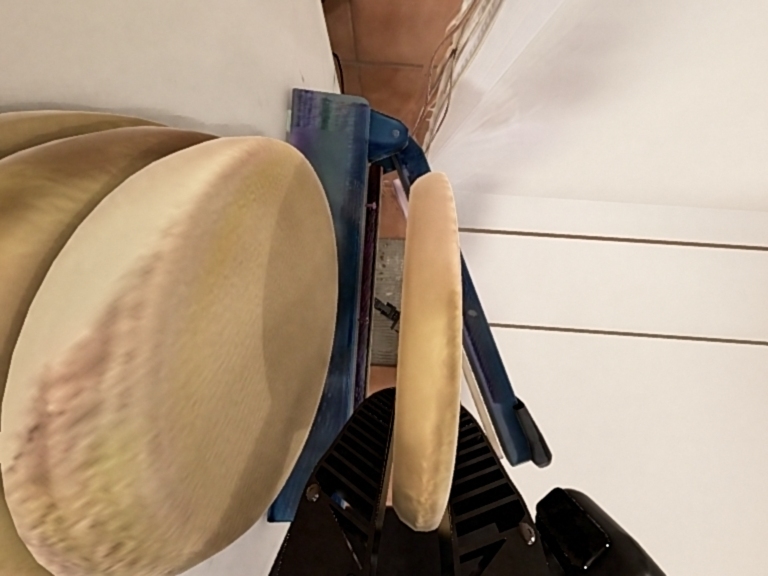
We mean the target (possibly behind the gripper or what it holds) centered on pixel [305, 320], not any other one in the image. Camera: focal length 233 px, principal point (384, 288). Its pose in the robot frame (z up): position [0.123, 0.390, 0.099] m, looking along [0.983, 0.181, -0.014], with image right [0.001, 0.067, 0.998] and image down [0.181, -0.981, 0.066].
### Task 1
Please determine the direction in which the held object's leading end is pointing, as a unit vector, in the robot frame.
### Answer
[0.10, 0.00, -1.00]
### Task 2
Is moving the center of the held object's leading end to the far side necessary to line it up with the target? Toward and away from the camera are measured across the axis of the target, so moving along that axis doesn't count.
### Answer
no
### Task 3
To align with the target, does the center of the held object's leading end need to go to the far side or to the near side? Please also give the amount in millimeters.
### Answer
18.5 mm to the near side
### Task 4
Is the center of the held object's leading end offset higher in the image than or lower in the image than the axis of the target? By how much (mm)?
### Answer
0.4 mm lower
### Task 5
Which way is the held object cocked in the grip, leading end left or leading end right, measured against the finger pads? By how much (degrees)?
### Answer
89 degrees left
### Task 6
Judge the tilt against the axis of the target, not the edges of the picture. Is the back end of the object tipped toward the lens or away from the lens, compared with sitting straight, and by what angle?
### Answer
Toward the lens, 6°
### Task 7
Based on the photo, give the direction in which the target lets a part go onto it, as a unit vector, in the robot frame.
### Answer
[0.00, 0.00, -1.00]
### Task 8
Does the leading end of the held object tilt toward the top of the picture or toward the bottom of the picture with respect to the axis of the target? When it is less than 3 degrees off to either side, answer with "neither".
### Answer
neither
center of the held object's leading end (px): (404, 327)
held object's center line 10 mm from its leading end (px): (422, 329)
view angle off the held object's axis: 89 degrees
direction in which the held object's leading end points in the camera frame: [-0.99, -0.05, 0.11]
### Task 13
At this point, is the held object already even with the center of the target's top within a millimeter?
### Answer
no
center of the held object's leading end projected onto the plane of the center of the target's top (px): (316, 321)
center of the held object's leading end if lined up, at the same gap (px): (407, 327)
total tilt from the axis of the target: 6 degrees
